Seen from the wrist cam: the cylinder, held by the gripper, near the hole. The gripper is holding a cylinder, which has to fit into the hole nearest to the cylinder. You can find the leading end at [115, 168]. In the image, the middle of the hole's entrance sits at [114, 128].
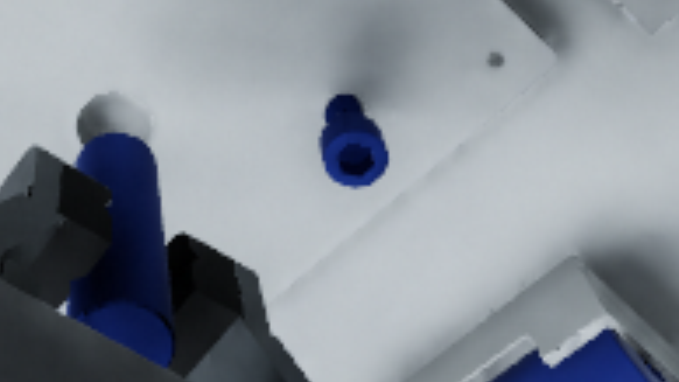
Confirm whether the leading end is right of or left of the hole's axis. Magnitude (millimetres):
right, 1.9 mm

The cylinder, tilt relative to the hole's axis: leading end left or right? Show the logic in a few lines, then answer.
Leading end at [115, 168]
30 mm back along its center line: [118, 265]
If it were straight, that would be at [96, 264]
The difference has a component of 21.3 px right
At about 6.23 px/mm, that's 21.3 / 6.23 = 3.4 mm
Its rear end leans asin(3.4 / 30) = 7° that way, so its leading end points left
So: left

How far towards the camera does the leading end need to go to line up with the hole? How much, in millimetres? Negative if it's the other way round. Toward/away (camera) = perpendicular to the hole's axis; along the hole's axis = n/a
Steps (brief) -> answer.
Leading end at [115, 168], hole at [114, 128]
Gap along the axis ≈ 25.5 mm
Pushed straight in, it lands at [127, 107]
Its miss has a component of 22.4 px closer to the camera
Scale that way ≈ 4.14 px/mm
Offset = 22.4 / 4.14 = 5.4 mm
So: -5.4

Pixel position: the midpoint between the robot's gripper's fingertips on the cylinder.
[119, 232]

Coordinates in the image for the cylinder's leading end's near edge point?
[123, 131]

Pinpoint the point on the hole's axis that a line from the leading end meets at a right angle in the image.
[101, 190]
